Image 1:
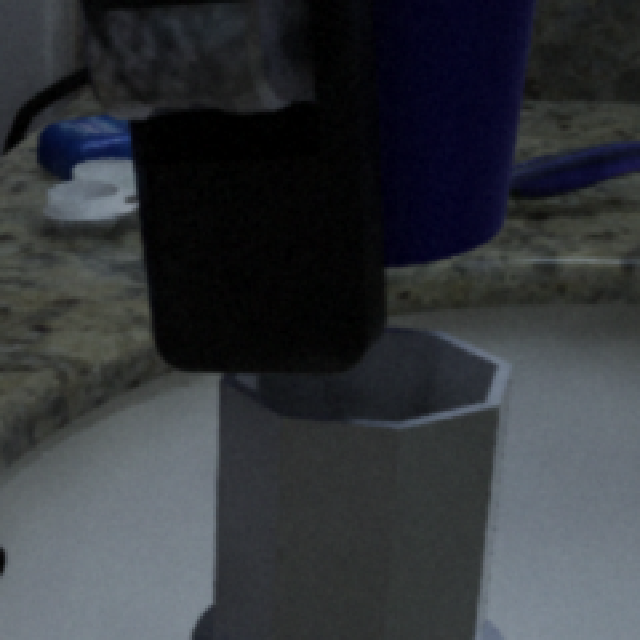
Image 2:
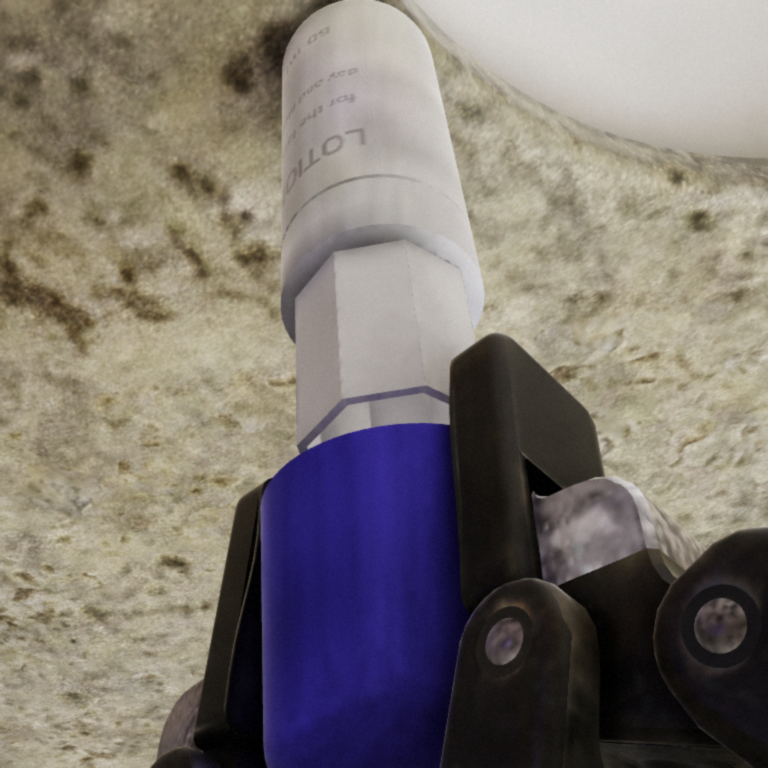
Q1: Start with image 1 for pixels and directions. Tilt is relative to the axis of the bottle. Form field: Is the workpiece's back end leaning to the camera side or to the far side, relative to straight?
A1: The back end leans 4° to the camera side.
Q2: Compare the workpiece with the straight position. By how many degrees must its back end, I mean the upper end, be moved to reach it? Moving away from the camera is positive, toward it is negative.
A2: +4°
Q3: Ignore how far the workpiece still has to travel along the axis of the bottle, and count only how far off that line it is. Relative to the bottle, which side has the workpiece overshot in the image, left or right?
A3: Left
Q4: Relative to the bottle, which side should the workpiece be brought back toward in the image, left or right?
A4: Right
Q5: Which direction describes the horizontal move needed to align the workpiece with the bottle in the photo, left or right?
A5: Right
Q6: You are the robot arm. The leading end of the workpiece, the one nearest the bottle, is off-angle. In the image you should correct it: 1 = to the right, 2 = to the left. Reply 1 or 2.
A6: 1
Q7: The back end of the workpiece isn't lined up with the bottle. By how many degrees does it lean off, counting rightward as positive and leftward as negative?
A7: +3°
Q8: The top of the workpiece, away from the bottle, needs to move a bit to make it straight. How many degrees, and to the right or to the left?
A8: 3° to the left
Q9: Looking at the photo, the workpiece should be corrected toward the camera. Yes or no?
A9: Yes
